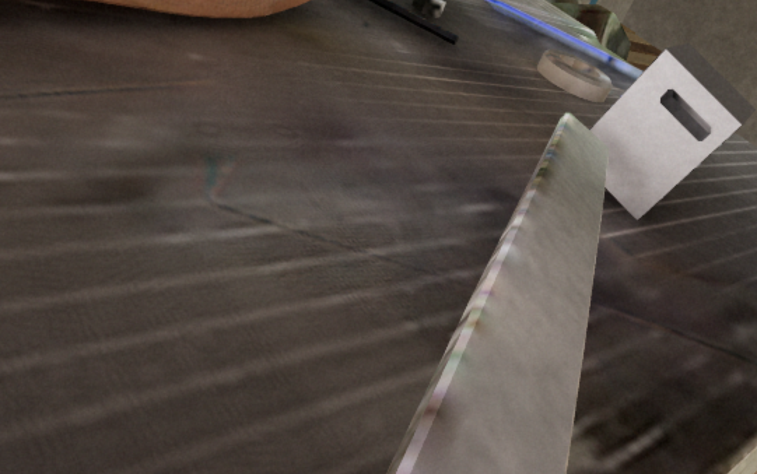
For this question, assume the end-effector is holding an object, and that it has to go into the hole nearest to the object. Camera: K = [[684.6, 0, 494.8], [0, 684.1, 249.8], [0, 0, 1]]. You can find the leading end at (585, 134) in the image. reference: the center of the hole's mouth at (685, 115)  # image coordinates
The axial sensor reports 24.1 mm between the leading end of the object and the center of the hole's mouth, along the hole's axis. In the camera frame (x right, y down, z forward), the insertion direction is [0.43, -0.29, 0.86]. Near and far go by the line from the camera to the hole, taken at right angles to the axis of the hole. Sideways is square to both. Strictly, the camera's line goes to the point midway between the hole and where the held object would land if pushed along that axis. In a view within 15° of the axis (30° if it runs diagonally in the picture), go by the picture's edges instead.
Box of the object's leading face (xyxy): [562, 113, 609, 157]
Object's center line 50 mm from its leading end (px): (573, 176)
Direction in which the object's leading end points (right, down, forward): [0.18, -0.39, 0.90]
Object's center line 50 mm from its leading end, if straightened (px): (530, 161)
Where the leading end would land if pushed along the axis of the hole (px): (605, 125)
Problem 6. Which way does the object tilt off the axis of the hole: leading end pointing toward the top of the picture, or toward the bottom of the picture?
Up
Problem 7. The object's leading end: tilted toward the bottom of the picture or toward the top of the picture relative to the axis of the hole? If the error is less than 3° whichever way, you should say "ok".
Up
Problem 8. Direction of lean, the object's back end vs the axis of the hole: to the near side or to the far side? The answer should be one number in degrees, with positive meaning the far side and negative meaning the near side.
-10.1
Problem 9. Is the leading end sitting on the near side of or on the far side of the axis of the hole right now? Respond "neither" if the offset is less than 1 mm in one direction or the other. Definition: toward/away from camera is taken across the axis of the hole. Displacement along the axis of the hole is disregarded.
Far side
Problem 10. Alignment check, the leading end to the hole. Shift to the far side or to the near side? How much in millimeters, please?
Near side, 28 mm
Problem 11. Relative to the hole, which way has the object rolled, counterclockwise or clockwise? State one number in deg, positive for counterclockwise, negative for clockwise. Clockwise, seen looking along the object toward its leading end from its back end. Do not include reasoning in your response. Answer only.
-0.6
